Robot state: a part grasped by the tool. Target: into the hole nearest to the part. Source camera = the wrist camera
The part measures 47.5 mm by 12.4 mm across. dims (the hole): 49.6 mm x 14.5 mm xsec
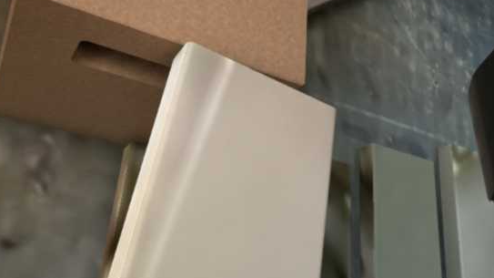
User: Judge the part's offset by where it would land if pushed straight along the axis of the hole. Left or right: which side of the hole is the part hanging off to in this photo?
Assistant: right

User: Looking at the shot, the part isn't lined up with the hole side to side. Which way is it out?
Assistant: Right

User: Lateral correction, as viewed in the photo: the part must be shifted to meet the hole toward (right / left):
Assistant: Left

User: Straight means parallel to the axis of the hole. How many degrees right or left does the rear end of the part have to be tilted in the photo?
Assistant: 6° right.

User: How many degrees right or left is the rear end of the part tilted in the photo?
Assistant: 6° left.

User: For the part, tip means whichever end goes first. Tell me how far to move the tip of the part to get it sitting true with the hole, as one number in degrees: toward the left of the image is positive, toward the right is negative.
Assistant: 6°

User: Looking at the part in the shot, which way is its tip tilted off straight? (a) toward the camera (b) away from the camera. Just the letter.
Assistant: b

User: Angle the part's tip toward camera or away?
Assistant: toward

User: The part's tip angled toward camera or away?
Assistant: away

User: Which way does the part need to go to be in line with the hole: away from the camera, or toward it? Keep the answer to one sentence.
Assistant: It needs to go away from the camera.

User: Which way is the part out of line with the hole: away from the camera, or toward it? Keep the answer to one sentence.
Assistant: It is out of line toward the camera.

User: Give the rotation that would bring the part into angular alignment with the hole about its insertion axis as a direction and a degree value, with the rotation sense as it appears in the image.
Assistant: clockwise 2 deg

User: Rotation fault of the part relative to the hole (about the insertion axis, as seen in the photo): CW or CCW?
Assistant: CCW

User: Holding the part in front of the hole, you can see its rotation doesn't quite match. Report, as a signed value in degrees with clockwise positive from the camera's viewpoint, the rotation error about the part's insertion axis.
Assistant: -2 degrees
